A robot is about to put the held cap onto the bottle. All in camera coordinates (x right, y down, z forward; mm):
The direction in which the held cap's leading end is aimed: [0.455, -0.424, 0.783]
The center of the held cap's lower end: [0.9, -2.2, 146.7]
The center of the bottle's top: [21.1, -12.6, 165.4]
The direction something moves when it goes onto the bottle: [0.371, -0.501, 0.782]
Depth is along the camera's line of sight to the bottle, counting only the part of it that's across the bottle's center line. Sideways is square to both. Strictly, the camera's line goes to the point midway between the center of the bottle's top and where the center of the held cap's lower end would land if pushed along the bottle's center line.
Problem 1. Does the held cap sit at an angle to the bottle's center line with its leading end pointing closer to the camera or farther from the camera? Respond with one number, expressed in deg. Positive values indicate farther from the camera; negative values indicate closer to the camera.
+1
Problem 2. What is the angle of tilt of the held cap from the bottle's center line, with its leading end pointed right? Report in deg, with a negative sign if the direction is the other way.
+6
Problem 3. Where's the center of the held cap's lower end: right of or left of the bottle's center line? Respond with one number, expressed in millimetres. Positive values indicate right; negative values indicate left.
-10.3
